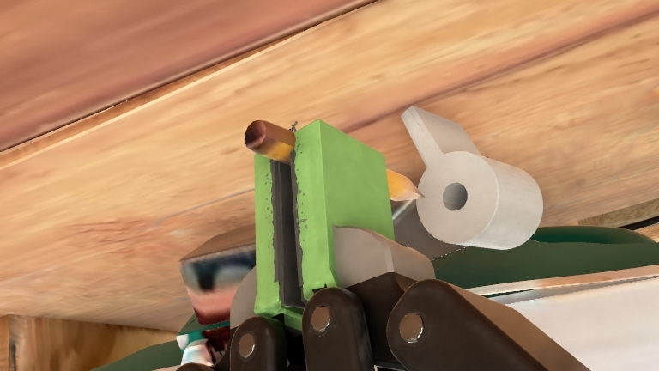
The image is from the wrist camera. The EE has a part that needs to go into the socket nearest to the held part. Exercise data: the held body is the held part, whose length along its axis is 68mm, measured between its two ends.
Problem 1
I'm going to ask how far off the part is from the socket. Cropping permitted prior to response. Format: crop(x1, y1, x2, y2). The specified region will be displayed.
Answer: crop(350, 120, 470, 240)
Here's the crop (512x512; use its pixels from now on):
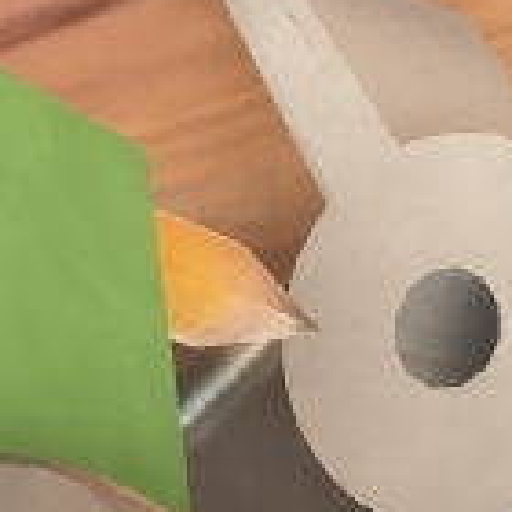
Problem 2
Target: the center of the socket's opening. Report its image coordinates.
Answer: (446, 327)
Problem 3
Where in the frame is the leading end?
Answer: (319, 330)
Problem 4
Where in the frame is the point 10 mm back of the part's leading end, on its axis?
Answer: (239, 300)
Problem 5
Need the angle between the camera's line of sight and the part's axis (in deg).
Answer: 33°
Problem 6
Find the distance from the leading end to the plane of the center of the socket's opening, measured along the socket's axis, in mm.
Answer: 14.3 mm
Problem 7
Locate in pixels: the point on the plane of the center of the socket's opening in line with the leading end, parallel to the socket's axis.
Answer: (431, 354)
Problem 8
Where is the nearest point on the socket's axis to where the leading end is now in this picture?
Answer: (335, 302)
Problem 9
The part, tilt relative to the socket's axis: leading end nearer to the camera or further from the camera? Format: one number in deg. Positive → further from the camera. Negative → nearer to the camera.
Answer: 1
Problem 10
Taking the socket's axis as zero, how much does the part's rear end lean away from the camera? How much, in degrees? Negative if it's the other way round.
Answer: -1
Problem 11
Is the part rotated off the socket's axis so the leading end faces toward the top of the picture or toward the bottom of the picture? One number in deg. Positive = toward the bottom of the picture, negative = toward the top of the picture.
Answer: 5
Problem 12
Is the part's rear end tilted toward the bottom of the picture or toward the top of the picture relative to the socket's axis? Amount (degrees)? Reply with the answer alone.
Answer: up, 5°
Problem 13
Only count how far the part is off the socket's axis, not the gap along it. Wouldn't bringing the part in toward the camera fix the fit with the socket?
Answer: Yes
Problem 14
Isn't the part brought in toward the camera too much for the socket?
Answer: No
